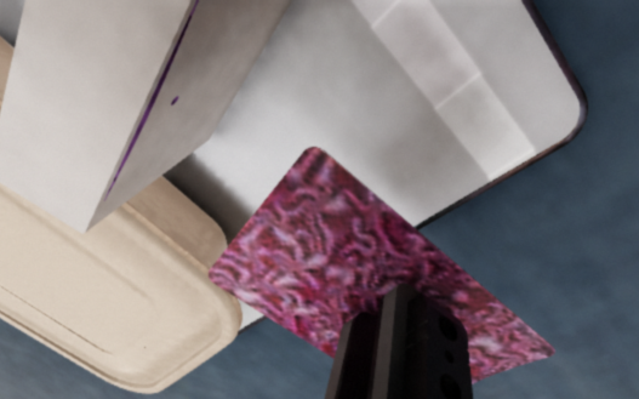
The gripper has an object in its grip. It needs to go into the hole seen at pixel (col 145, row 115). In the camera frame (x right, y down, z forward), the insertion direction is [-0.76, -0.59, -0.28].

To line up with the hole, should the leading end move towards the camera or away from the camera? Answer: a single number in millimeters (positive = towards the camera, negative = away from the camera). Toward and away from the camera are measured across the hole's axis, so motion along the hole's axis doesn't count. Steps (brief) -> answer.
Leading end at (251, 216), hole at (145, 115)
Gap along the axis ≈ 34.4 mm
Pushed straight in, it lands at (128, 128)
Its miss has a component of 5.0 px towards the camera
Scale that way ≈ 1.42 px/mm
Offset = 5.0 / 1.42 = 3.5 mm
Final answer: -3.5
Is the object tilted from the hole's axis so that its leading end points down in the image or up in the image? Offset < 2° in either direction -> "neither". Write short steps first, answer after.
Leading end at (251, 216)
50 mm back along its center line: (395, 319)
If it were straight, that would be at (395, 320)
The difference has a component of 0.1 px up in the image
At about 3.43 px/mm, that's 0.1 / 3.43 = 0.0 mm
Its back end leans asin(0.0 / 50) = 0° that way
Final answer: neither
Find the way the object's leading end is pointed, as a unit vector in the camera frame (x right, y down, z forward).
[-0.76, -0.59, -0.29]
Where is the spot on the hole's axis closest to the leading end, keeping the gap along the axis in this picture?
(262, 201)
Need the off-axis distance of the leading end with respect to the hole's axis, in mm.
6.0
